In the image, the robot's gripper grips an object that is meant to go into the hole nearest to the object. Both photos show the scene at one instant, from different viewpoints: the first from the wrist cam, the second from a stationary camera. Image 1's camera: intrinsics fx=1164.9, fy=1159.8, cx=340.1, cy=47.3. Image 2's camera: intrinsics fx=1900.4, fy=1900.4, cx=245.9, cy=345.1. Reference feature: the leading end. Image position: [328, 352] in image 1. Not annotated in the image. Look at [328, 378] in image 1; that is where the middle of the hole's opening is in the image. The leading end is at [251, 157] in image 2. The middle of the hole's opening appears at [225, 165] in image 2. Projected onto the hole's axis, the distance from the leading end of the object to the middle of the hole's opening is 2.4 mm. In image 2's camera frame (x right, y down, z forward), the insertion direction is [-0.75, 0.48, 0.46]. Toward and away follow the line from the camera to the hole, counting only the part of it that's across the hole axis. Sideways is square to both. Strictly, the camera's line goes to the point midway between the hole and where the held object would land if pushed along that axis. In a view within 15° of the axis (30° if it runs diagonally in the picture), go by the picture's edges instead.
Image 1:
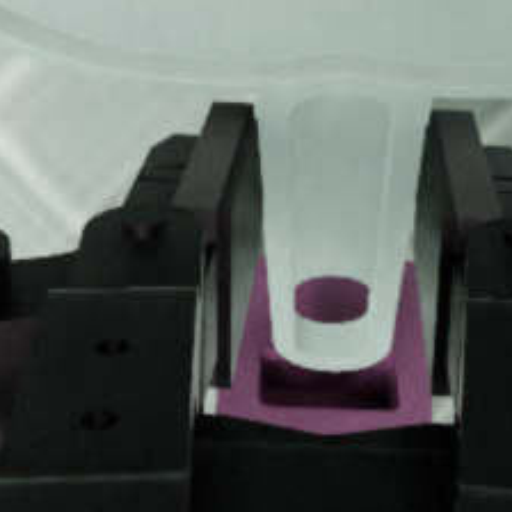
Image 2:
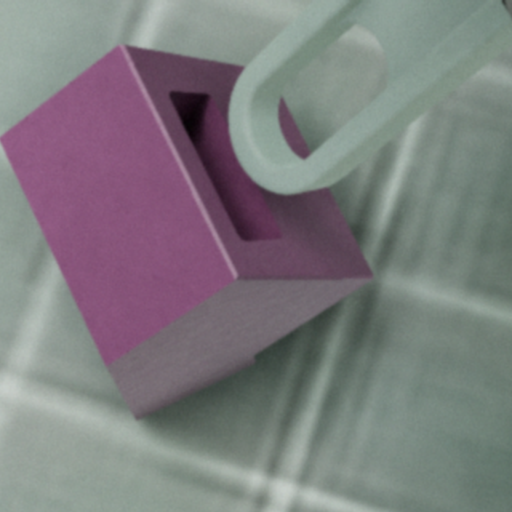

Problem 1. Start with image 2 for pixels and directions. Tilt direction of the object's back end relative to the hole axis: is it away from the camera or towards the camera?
towards
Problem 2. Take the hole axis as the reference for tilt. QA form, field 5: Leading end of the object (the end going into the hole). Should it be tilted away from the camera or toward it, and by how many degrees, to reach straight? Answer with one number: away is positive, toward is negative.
-11°
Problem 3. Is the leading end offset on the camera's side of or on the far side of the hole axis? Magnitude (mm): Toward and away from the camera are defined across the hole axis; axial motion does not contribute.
far side, 3.6 mm
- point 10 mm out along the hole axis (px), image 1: [330, 342]
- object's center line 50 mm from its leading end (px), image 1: [337, 198]
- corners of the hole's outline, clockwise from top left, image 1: [260, 347], [397, 352], [399, 411], [256, 405]
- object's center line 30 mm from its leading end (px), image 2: [390, 36]
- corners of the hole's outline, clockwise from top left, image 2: [164, 88], [211, 95], [285, 241], [240, 240]
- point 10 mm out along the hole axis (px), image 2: [278, 128]
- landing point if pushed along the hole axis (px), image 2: [239, 166]
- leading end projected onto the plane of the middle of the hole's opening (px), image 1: [328, 361]
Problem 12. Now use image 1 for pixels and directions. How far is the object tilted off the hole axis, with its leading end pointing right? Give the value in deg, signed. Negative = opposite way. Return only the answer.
0
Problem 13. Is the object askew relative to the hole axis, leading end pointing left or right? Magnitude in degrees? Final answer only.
0°
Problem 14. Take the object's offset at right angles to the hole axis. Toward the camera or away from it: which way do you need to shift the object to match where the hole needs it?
Toward
